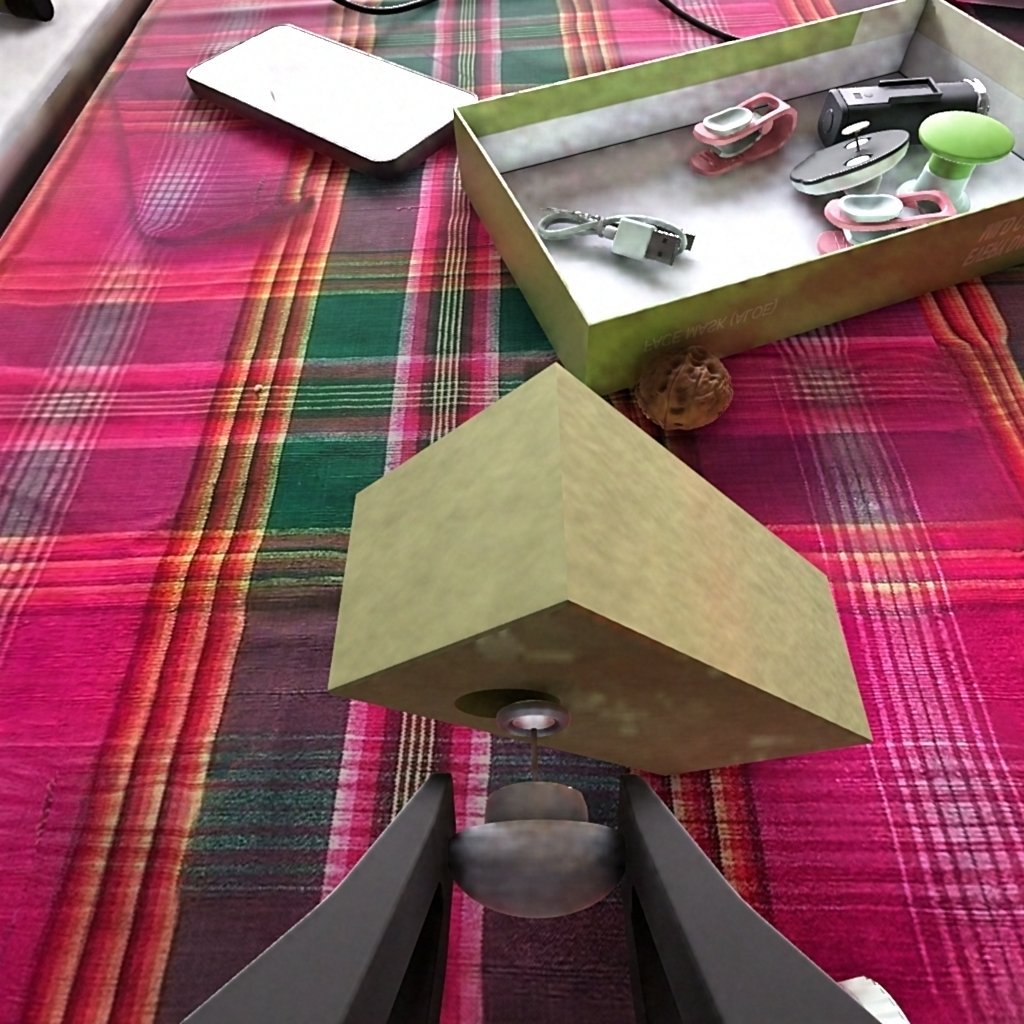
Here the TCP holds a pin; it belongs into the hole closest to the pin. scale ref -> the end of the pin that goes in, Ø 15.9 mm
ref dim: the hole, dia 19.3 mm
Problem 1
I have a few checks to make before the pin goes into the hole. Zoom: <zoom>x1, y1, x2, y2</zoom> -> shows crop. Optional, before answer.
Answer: <zoom>350, 570, 730, 950</zoom>
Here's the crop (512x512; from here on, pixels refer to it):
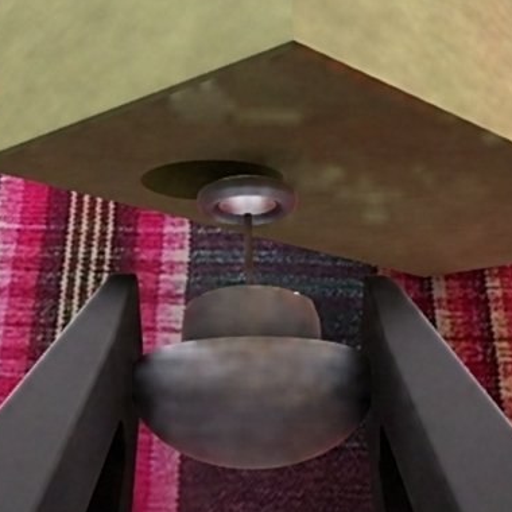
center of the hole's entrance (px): [212, 181]
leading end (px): [246, 187]
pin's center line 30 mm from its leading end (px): [254, 465]
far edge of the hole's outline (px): [214, 200]
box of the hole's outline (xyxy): [140, 159, 284, 200]
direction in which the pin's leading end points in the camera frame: [-0.01, -0.80, 0.60]
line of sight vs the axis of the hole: 74 degrees
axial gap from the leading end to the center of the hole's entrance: 2.6 mm
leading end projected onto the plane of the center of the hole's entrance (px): [246, 167]

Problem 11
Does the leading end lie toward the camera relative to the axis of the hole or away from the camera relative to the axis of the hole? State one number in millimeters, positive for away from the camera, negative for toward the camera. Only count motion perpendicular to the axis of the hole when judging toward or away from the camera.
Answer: -6.5

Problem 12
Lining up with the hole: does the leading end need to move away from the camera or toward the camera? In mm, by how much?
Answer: away, 6.5 mm

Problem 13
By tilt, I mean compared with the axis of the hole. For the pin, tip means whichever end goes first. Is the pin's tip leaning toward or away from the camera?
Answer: It's leaning away from the camera.
